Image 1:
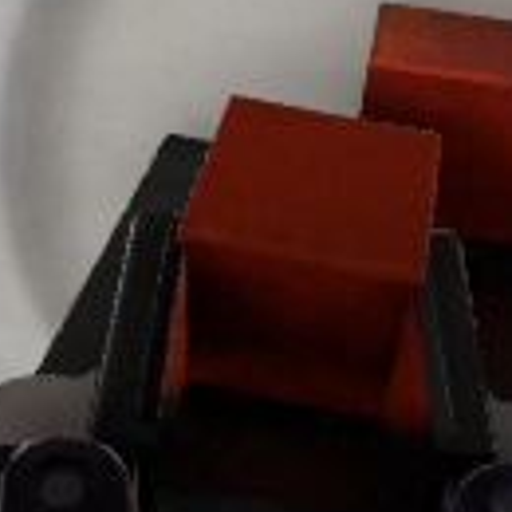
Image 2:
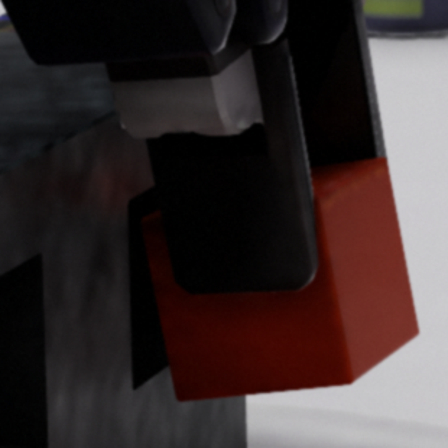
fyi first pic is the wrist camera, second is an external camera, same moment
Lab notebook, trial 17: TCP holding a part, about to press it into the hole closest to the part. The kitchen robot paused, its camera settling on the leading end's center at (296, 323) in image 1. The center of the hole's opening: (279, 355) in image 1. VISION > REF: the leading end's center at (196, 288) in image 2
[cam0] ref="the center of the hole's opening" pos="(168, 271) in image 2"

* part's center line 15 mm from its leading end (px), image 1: (307, 253)
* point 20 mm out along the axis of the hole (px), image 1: (293, 244)
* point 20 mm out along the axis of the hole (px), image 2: (293, 282)
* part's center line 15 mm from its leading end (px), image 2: (287, 277)
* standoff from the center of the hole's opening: 5.1 mm
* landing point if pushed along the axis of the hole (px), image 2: (164, 285)
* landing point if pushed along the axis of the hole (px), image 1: (293, 350)
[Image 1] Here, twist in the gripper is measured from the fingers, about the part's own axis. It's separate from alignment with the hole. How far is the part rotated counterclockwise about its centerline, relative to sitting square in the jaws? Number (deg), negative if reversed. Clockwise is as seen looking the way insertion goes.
-9.5
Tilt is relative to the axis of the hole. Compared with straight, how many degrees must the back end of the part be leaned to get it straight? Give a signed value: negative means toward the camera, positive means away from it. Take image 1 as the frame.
+11.2°
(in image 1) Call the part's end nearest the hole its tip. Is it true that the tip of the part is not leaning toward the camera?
Yes
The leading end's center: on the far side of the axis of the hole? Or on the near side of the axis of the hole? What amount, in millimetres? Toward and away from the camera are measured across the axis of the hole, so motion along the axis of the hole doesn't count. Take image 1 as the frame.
1.5 mm to the far side
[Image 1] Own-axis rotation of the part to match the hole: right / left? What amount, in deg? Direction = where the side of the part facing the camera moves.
1.0 deg right
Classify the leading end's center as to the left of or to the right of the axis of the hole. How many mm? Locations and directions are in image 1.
1.8 mm right
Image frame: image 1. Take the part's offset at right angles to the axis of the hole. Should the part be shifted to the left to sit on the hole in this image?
Yes
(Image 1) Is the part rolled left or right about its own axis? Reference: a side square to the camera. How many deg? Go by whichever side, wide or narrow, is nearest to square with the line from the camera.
3.9 deg left
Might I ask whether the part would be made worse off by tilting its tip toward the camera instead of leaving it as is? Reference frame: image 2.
No
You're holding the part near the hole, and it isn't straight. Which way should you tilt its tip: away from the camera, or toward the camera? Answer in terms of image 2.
toward
